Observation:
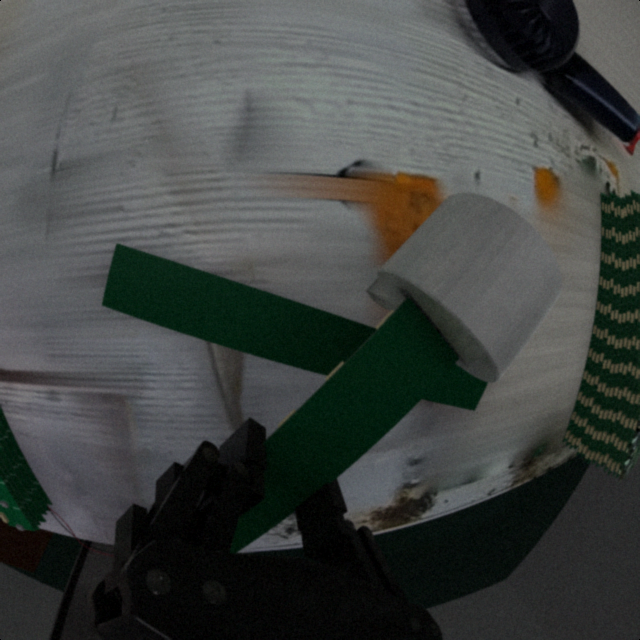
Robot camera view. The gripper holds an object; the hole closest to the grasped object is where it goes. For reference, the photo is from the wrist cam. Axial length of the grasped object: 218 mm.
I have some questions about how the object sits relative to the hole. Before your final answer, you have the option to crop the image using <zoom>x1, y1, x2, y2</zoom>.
<zoom>190, 210, 530, 550</zoom>
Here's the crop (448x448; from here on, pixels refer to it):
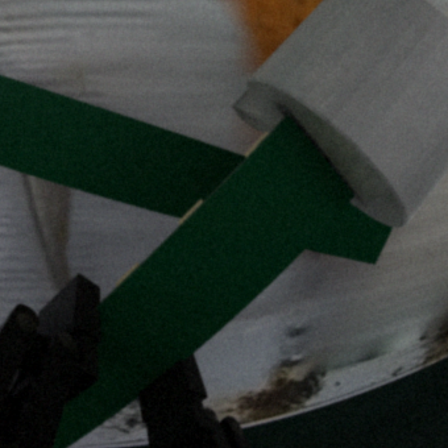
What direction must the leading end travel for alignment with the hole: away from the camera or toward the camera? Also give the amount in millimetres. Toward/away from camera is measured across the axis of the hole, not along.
away, 2.3 mm
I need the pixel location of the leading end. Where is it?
[322, 156]
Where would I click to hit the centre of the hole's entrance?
[322, 156]
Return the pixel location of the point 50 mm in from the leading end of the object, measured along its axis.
[180, 299]
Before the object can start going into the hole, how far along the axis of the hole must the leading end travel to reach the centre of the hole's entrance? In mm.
0.4 mm
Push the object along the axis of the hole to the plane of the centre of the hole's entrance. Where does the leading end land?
[323, 154]
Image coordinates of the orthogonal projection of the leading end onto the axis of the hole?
[321, 158]
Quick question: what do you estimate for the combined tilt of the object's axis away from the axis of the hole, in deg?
1 deg
